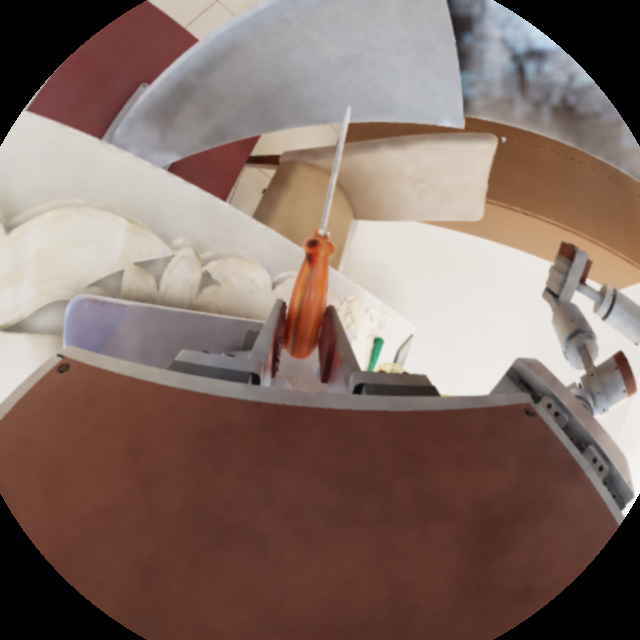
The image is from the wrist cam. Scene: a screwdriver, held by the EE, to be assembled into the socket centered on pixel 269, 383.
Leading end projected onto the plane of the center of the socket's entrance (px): [293, 379]
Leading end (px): [297, 356]
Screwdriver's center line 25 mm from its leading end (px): [305, 314]
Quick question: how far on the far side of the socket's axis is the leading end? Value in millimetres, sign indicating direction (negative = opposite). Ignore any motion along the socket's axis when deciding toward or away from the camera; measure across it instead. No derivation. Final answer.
8.6
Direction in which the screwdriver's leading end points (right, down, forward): [-0.20, 0.95, 0.26]
